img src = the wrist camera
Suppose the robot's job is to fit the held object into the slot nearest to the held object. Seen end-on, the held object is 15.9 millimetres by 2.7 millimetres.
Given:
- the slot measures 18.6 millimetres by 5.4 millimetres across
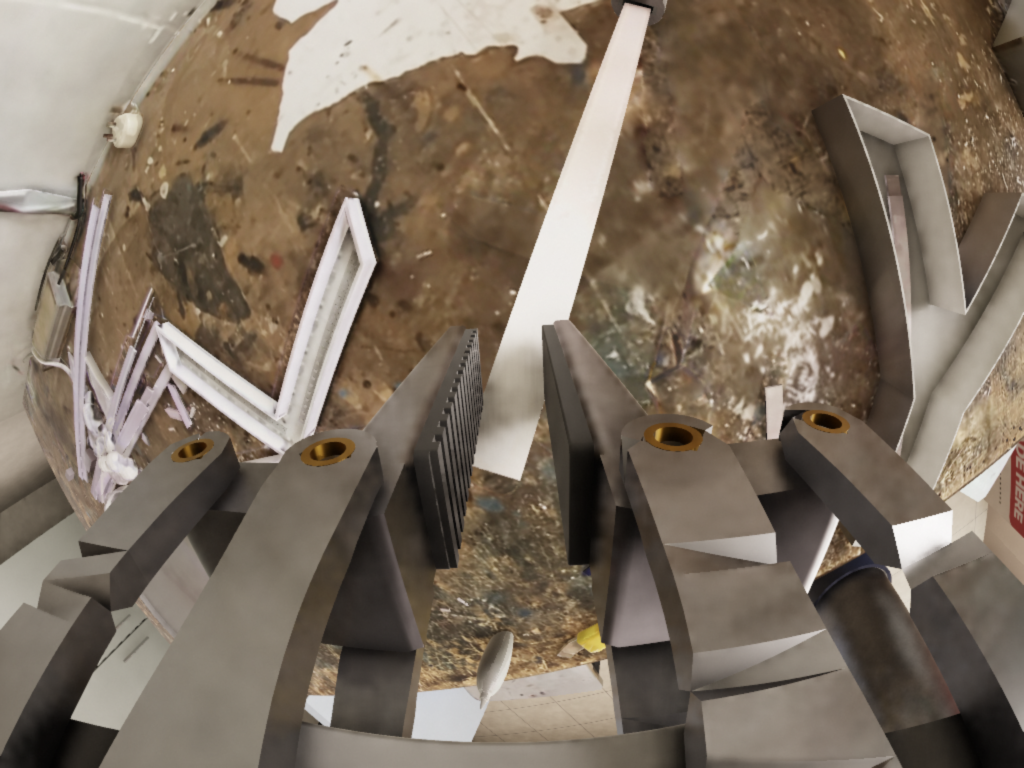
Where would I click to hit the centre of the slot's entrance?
(637, 5)
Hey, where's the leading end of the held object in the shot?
(637, 7)
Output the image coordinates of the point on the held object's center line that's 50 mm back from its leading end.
(627, 39)
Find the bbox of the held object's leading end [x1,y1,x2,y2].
[624, 2, 651, 12]
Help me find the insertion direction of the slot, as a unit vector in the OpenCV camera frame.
[0.30, -0.94, 0.14]
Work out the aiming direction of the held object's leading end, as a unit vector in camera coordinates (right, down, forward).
[0.30, -0.91, 0.28]
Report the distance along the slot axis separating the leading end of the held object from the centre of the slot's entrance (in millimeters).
2.2 mm
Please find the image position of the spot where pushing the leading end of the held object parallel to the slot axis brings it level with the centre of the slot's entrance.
(638, 5)
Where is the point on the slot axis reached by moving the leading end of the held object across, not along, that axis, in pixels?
(637, 7)
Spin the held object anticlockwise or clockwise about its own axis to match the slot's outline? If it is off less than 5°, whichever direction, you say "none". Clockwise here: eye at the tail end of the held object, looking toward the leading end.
none
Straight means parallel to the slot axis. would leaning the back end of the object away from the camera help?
yes
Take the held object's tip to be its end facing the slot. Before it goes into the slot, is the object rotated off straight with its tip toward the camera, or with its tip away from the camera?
It's rotated with its tip away from the camera.
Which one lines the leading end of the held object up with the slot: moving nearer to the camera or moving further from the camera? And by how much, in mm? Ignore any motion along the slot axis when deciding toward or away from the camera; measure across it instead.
0.0 mm
